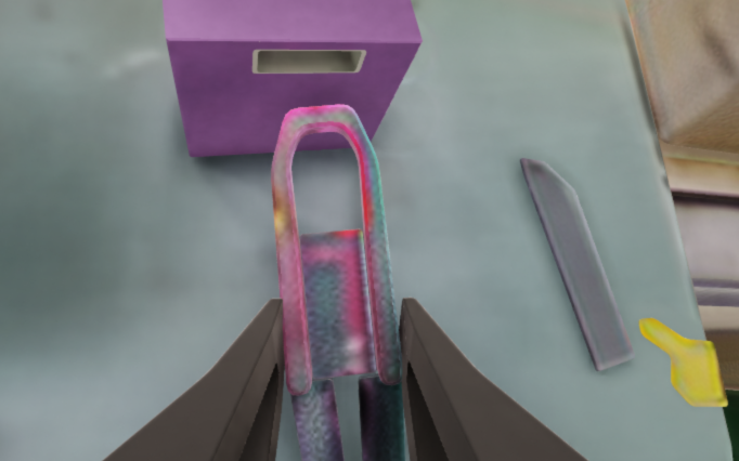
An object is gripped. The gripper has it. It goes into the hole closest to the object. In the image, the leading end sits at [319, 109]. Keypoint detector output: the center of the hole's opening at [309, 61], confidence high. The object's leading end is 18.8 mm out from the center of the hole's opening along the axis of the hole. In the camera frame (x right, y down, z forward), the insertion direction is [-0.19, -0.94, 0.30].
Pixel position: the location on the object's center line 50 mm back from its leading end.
[339, 312]

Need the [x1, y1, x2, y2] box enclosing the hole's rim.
[256, 50, 362, 72]

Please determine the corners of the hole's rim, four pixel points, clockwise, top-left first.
[258, 50], [362, 51], [355, 71], [256, 72]

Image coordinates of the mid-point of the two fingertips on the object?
[342, 316]

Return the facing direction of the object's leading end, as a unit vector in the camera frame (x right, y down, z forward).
[-0.10, -0.99, 0.03]

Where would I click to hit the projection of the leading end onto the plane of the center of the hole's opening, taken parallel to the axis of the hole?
[307, 47]

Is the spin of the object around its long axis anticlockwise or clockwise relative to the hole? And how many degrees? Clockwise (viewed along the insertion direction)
anticlockwise, 13°

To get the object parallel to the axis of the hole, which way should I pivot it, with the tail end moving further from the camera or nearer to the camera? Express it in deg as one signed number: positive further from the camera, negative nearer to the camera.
-16

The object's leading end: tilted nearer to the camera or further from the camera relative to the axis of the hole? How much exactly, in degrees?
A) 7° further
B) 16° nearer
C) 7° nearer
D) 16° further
B

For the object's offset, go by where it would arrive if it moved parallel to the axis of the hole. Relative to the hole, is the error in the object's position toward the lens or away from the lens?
Toward the lens

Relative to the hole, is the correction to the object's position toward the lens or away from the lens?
Away from the lens

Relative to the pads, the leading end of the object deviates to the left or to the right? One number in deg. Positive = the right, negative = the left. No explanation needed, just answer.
-6

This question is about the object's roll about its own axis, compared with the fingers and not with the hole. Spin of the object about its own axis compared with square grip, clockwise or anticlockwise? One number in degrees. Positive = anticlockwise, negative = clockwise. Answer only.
-1

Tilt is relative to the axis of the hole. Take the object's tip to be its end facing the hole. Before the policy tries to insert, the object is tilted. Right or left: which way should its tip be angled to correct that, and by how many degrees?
Left, 6 degrees

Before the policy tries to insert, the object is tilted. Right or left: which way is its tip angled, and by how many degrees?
Right, 6 degrees
